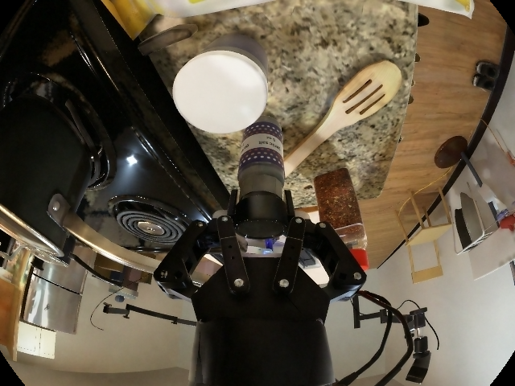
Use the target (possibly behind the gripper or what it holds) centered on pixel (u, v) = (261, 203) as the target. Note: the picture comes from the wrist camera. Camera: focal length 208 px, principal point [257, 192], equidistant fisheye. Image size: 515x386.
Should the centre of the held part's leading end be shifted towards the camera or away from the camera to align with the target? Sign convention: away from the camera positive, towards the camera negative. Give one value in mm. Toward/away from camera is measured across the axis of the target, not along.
1.6

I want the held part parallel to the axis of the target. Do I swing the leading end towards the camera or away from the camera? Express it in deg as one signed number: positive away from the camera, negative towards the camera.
2

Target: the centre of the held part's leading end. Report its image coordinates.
[261, 208]

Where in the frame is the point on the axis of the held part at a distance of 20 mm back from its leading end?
[261, 229]

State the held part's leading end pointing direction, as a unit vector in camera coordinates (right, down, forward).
[0.03, -0.83, 0.56]

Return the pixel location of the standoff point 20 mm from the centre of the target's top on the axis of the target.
[260, 223]

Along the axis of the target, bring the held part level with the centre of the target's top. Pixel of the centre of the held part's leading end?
[261, 202]
